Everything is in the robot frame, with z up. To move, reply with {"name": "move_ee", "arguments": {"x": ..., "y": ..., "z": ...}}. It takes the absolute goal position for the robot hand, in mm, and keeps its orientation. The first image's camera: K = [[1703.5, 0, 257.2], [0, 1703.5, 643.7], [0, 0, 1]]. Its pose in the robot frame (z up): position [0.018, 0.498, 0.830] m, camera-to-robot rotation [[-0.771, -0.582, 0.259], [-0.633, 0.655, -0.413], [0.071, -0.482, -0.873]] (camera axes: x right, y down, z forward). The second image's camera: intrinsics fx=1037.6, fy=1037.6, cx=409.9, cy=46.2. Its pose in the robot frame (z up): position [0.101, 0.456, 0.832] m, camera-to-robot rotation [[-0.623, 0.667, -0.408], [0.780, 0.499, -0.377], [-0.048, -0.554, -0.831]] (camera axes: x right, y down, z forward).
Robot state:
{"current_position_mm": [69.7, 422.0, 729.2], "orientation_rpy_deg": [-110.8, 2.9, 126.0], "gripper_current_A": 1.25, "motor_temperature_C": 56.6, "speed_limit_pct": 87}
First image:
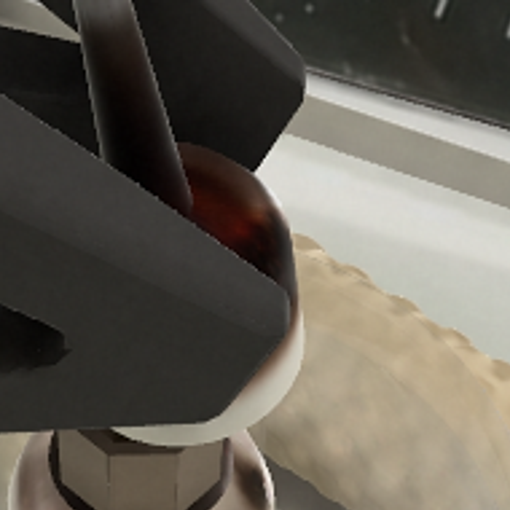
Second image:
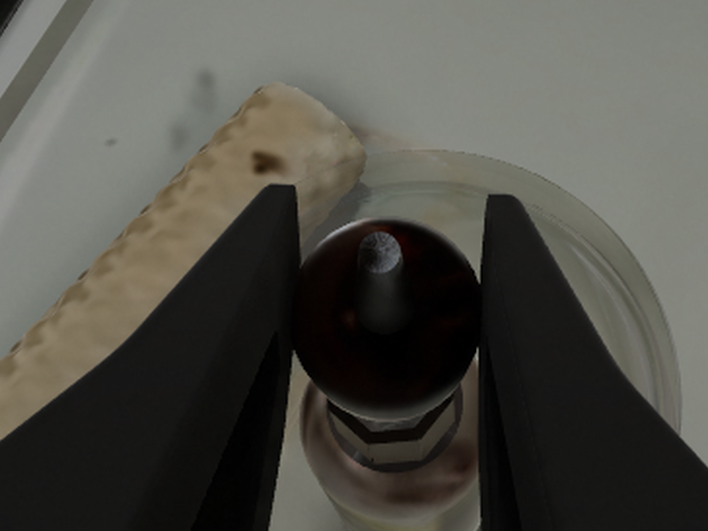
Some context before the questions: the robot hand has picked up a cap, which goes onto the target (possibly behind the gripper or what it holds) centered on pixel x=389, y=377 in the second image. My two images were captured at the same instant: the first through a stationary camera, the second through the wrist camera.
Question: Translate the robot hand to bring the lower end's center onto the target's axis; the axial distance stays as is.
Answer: {"name": "move_ee", "arguments": {"x": 72.9, "y": 424.4, "z": 729.2}}
